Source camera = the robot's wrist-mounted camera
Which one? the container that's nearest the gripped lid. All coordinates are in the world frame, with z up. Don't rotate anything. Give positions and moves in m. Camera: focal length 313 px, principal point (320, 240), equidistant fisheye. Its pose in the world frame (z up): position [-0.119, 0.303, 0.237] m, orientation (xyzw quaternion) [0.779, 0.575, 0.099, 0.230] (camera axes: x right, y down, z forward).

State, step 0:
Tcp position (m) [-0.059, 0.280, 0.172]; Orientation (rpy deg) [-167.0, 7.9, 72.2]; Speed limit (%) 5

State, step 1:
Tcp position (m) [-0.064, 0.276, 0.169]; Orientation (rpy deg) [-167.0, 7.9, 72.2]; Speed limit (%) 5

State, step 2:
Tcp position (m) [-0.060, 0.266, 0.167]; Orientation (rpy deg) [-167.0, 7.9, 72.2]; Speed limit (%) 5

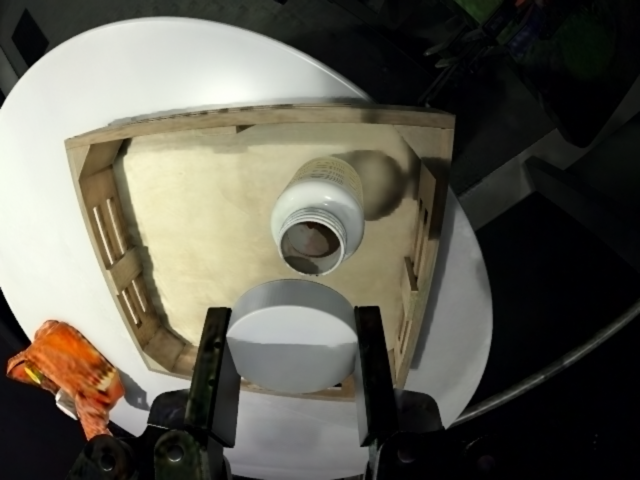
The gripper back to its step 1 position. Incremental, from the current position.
[-0.004, 0.010, 0.002]
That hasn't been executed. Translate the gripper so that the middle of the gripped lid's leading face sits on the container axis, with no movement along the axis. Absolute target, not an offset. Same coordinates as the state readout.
[-0.051, 0.258, 0.167]
